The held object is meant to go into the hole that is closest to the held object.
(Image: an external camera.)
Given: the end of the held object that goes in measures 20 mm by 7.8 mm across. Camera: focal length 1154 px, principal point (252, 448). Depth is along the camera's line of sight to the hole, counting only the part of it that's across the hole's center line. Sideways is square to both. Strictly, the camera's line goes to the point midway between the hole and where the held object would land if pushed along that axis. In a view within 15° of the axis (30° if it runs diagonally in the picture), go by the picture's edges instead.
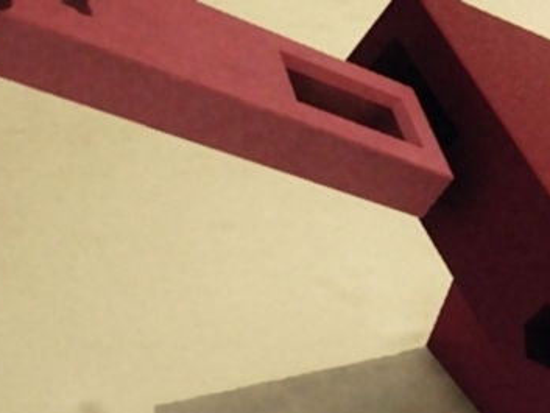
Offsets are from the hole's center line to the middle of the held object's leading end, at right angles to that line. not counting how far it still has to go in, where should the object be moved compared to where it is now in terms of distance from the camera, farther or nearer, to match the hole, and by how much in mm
farther, 8 mm
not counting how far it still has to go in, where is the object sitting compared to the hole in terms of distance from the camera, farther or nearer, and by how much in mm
nearer, 8 mm
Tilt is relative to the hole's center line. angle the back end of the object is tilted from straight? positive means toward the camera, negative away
-13°
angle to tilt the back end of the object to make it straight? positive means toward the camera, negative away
+13°
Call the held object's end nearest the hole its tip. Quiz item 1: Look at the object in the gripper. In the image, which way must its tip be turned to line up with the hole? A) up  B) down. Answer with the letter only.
A
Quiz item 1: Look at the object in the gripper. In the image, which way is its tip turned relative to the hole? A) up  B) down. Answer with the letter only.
B
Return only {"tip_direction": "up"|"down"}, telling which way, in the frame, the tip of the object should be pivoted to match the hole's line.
{"tip_direction": "up"}
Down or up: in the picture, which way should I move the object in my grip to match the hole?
up
